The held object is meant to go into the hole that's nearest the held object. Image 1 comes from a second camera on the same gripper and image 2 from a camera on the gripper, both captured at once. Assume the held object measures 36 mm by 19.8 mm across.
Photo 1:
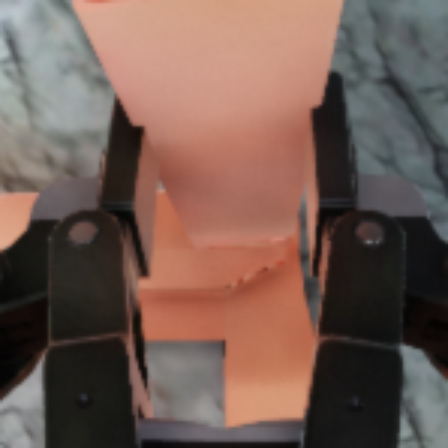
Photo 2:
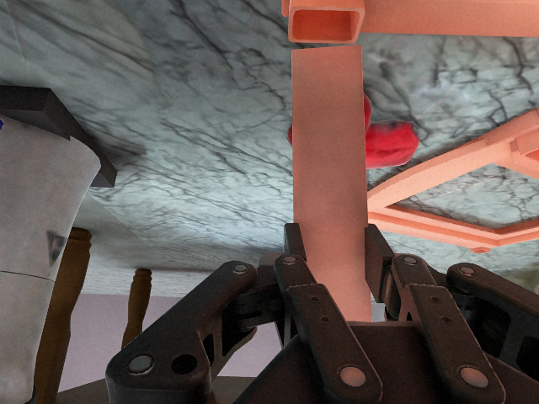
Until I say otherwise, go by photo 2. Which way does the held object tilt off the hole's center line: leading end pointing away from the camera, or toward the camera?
Toward

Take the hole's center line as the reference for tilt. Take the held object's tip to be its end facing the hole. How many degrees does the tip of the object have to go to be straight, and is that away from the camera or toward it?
14.6°, away from the camera

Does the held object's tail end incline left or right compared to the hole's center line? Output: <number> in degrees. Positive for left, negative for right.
0.5

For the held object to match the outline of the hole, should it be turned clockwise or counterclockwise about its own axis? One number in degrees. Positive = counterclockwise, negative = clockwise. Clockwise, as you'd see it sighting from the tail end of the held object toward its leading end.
-7.1

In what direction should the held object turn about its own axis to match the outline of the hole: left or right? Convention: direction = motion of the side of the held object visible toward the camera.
Right

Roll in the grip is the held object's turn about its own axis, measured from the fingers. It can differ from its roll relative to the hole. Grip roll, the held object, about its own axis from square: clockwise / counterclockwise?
Counterclockwise

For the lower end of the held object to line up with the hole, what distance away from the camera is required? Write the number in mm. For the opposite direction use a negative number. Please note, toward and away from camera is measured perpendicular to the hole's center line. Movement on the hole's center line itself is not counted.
-0.3

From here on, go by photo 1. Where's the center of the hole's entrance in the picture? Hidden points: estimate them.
(239, 215)

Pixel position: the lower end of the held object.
(240, 215)

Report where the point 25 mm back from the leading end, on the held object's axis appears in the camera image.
(237, 196)

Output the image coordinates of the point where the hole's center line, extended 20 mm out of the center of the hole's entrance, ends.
(239, 216)

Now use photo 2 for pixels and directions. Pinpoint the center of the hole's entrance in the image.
(324, 26)

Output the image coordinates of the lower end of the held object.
(325, 57)

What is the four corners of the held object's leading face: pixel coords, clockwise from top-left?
(291, 49), (362, 44), (357, 64), (293, 68)

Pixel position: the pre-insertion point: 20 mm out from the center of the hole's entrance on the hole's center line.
(325, 53)

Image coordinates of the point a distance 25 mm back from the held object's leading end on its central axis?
(326, 101)

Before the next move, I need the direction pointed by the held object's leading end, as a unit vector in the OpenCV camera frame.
[0.00, -0.99, 0.12]

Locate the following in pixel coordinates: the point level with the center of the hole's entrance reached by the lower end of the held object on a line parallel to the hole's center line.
(324, 26)

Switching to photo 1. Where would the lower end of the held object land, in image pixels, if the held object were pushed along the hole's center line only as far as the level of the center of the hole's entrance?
(239, 214)
